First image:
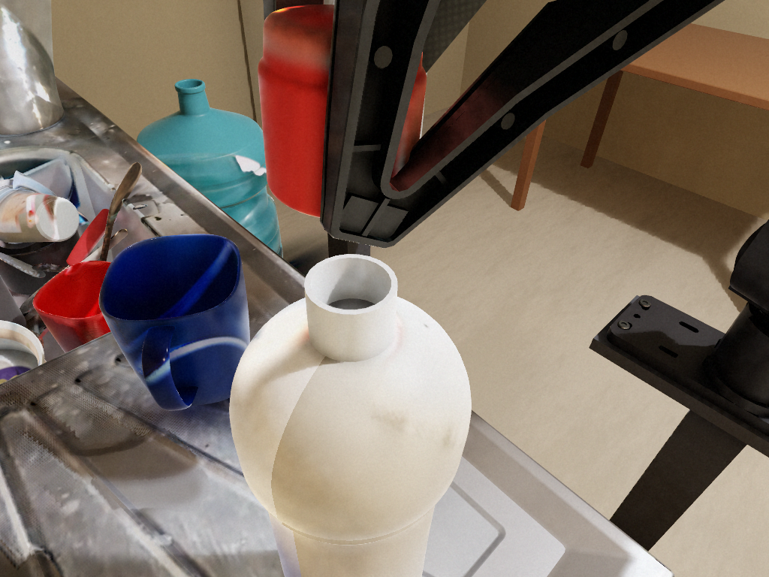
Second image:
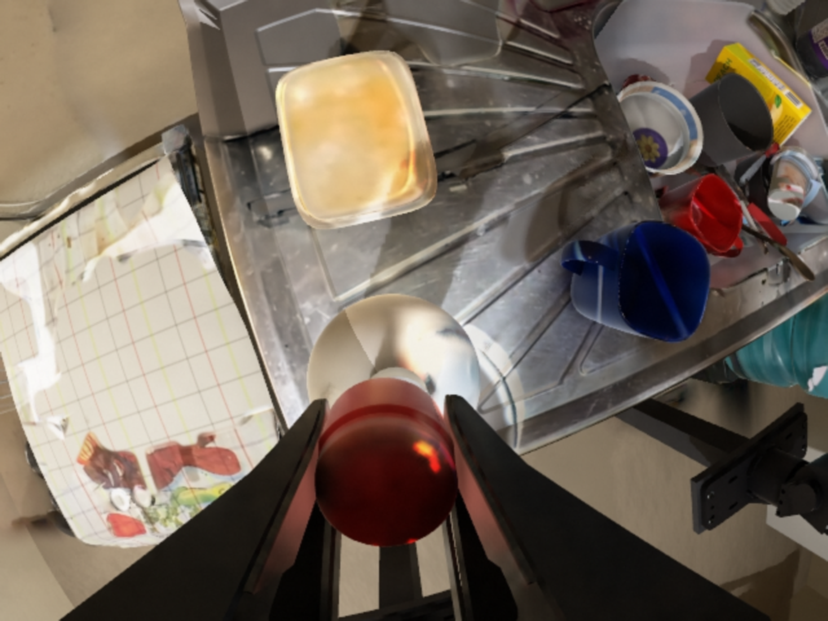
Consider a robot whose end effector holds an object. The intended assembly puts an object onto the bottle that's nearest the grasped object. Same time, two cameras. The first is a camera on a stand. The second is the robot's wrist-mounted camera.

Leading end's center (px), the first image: (341, 185)
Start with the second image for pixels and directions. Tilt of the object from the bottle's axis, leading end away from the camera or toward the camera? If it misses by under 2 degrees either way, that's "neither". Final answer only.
Toward
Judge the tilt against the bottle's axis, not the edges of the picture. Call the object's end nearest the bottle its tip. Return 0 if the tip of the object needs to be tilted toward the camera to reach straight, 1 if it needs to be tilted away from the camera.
1
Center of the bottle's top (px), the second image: (396, 412)
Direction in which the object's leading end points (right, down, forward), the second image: [-0.07, -0.09, 0.99]
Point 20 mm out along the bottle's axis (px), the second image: (398, 433)
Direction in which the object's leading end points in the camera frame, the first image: [-0.07, 0.77, 0.63]
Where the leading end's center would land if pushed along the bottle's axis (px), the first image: (344, 294)
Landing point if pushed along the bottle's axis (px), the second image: (385, 402)
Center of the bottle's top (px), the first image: (351, 282)
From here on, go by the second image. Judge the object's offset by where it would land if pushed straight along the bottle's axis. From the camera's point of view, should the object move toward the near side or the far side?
Toward the far side.
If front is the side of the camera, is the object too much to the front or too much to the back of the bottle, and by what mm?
Too much to the front, 3 mm.
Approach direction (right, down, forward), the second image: [-0.06, -0.04, 1.00]
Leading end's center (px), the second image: (385, 432)
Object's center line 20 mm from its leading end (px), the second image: (386, 469)
